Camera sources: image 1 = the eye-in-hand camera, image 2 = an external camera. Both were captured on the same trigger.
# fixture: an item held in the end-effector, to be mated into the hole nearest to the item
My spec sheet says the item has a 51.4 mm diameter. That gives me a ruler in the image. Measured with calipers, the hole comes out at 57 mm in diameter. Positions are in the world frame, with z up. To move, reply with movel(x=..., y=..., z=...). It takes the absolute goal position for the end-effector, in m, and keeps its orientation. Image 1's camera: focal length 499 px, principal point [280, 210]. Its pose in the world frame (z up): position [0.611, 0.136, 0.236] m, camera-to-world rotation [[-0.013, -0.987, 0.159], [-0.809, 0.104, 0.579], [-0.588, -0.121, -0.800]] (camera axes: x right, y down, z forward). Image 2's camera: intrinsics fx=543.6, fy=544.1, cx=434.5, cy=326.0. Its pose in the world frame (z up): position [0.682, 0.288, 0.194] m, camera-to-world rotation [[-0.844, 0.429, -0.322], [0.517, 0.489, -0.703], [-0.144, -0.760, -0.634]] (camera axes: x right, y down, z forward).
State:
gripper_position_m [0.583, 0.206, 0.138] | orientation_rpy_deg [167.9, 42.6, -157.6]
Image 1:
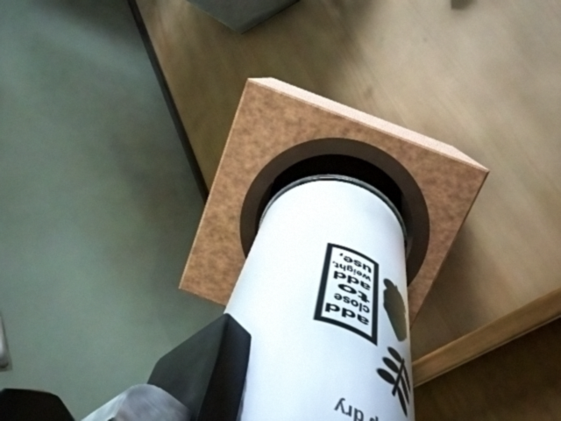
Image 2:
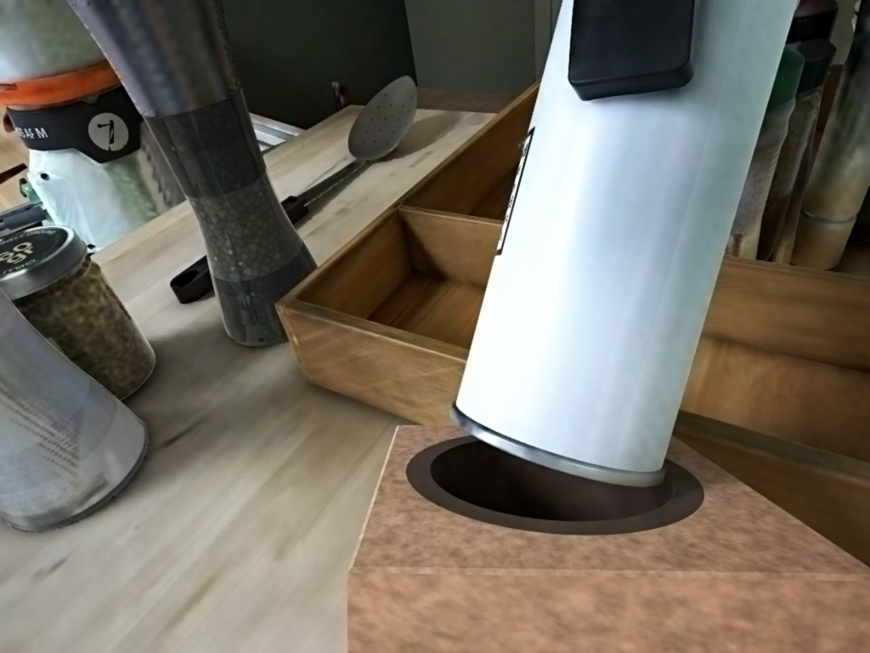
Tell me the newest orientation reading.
[167.9, 42.6, -157.6]
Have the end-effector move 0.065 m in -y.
movel(x=0.583, y=0.141, z=0.138)
